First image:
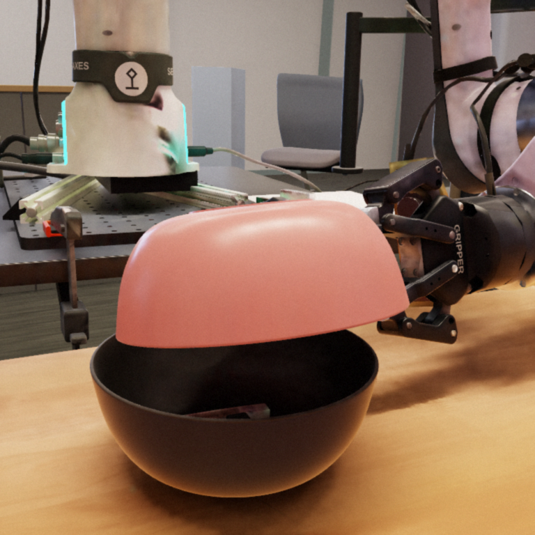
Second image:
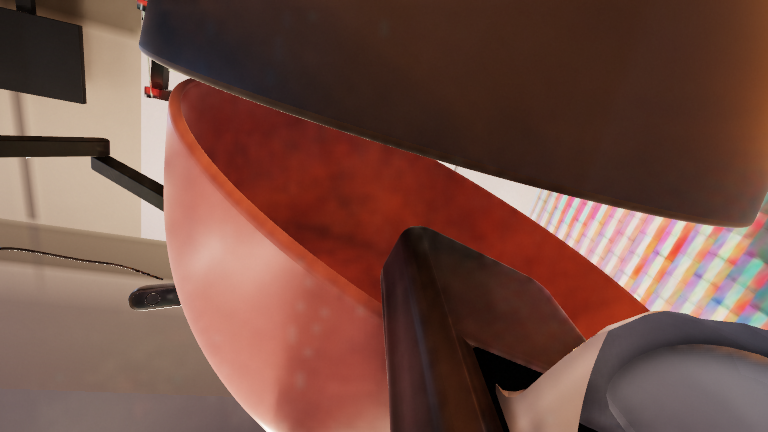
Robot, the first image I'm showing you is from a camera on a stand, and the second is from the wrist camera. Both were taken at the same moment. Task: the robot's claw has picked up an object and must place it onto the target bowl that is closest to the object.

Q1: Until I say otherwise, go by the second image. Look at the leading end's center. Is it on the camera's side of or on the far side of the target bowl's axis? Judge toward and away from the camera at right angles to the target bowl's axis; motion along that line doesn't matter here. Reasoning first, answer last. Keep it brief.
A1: The second image: leading end at (448,196), target bowl at (434,118)
The first image: leading end at (263,317), target bowl at (235,353)
Let g be the gap along the axis, d the offset away from the second image's camera, and s the offset to the right in the second image
s ≈ 13.4 mm
In the second image it looks 24.0 mm out along the axis: 1.0 g - 0.06 d = 24.0
In the first image it looks 15.9 mm across the axis (right is positive): -0.7 d + 0.72 s = 15.9
Solving: g = 23.5 mm, d = -8.9 mm
=> Camera's side
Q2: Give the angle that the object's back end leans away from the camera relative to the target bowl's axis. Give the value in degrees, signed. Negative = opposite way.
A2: -4
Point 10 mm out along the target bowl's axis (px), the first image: (235,337)
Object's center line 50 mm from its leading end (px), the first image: (253,233)
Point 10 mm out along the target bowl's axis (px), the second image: (426,145)
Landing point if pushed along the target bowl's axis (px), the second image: (471,130)
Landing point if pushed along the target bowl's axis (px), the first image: (262,354)
